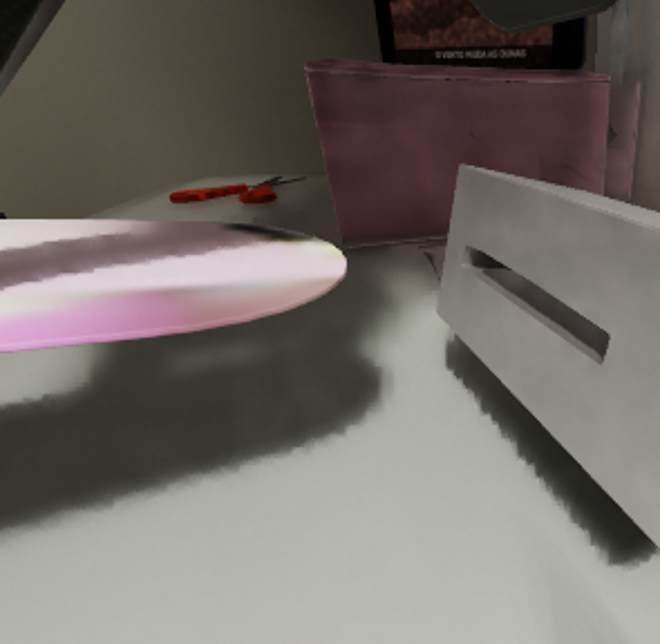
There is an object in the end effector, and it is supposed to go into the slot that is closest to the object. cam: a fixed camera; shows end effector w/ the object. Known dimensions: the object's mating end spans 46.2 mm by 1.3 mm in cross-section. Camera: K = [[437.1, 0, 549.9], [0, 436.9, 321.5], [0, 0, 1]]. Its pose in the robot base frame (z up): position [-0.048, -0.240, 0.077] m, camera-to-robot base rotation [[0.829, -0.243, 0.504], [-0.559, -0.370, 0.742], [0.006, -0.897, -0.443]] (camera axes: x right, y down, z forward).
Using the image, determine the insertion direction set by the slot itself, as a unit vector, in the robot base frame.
[0.97, 0.00, -0.25]
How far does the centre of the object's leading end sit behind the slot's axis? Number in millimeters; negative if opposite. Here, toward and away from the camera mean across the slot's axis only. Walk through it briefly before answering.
Leading end at (343, 256), slot at (518, 289)
Gap along the axis ≈ 26.6 mm
Pushed straight in, it lands at (474, 265)
Its miss has a component of 44.9 px away from the viewer
Scale that way ≈ 2.43 px/mm
Offset = 44.9 / 2.43 = 18.5 mm
=> 18.5
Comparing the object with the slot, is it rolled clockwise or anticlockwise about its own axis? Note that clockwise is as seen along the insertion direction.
Clockwise
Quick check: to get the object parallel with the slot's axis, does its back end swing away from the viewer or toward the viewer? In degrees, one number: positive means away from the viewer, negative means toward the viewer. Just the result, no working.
-1
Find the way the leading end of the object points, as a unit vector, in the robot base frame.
[0.99, 0.02, -0.14]
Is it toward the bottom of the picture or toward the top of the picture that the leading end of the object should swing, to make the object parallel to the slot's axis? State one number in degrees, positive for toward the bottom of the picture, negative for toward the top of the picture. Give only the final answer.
7
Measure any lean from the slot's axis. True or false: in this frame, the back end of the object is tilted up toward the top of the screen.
False
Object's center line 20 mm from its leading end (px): (207, 261)
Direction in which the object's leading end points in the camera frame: [0.81, -0.13, 0.57]
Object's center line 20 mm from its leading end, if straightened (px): (205, 246)
